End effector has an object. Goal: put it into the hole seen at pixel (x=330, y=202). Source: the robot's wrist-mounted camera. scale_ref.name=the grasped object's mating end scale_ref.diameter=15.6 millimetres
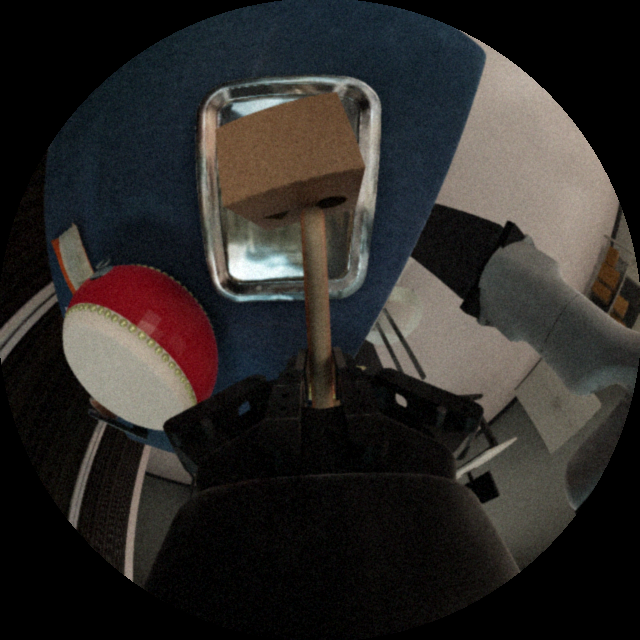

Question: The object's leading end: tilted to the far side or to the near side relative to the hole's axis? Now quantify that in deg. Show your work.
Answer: If it were straight, the object would be seen about 72° from end-on
It's seen about 70° from end-on
Its tail end leans 72 - 70 = 2° to the near side, so its leading end points to the far side
Answer: 2 degrees to the far side
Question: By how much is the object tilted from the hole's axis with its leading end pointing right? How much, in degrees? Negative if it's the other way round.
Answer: +9
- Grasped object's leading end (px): (312, 207)
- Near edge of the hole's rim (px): (329, 197)
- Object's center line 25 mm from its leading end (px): (313, 243)
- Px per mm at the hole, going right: 1.5
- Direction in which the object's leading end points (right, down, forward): [-0.05, -0.99, -0.16]
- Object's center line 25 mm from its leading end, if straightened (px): (320, 243)
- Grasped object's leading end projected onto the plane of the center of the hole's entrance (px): (311, 205)
